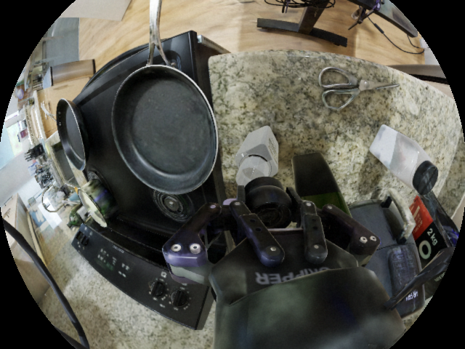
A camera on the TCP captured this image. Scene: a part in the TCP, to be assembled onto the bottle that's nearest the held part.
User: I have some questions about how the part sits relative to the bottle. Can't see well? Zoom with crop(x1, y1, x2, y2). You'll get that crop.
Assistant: crop(190, 140, 300, 250)
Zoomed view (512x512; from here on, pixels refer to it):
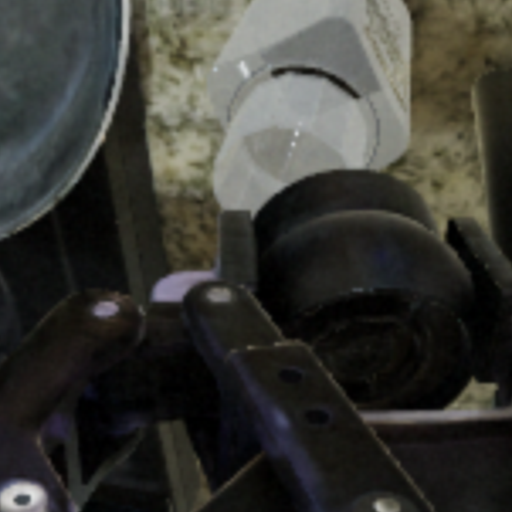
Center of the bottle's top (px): (284, 188)
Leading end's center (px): (340, 250)
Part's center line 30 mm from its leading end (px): (359, 341)
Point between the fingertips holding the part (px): (346, 245)
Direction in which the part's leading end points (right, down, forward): [0.01, -0.54, 0.84]
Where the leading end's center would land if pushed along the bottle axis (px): (351, 184)

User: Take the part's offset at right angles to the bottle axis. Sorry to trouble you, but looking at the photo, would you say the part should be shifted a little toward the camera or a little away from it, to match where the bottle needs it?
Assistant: away
